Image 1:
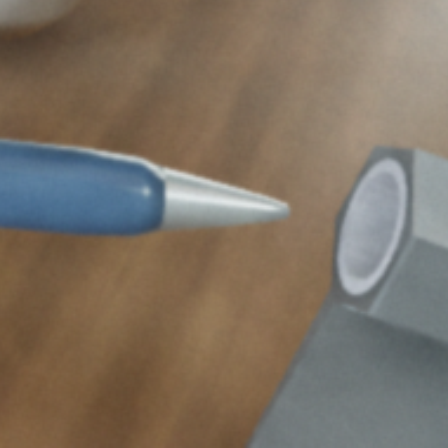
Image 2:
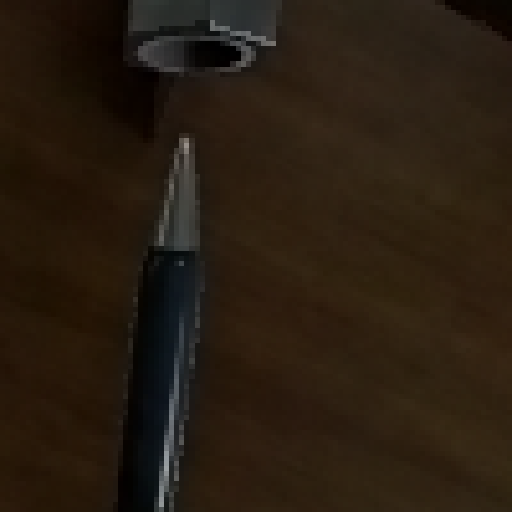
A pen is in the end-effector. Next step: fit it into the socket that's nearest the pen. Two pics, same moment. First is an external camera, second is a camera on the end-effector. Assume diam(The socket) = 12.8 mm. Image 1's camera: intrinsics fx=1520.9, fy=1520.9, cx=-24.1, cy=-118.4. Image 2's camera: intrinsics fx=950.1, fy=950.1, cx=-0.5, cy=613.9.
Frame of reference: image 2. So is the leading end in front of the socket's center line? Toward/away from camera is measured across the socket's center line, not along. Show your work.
Image 2: leading end at [186, 132], socket at [195, 55]
Image 1: leading end at [290, 212], socket at [371, 225]
Let g be the gap along the axis, d the offset away from image 2's camera, and s the offset to the right in image 2
s ≈ 0.0 mm
In image 2 it looks 9.4 mm out along the axis: 0.96 g + 0.29 d = 9.4
In image 1 it looks 1.6 mm across the axis (down is positive): 0.94 d + 0.35 s = 1.6
Solving: g = 9.3 mm, d = 1.7 mm
Final answer: No
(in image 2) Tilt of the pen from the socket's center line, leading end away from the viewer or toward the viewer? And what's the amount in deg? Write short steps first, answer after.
If it were straight, the pen would be seen about 77° from end-on
It's seen about 91° from end-on
Its back end leans 91 - 77 = 14° away from the viewer, so its leading end points toward the viewer
Final answer: Toward, 14 degrees
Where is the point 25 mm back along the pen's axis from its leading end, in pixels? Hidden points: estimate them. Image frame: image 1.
[72, 190]
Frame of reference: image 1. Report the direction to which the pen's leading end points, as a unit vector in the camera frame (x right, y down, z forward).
[0.99, 0.11, 0.04]
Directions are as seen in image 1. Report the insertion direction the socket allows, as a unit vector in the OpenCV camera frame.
[0.93, 0.34, 0.10]
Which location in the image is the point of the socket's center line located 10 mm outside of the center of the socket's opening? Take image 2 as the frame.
[186, 134]
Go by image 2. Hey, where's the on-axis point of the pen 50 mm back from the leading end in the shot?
[148, 469]
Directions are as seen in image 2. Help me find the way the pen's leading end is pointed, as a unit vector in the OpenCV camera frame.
[0.03, -0.88, -0.48]
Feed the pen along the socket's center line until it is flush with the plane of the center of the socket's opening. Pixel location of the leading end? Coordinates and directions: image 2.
[194, 59]
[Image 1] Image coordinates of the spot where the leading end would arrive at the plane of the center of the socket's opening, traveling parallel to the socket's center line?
[365, 238]
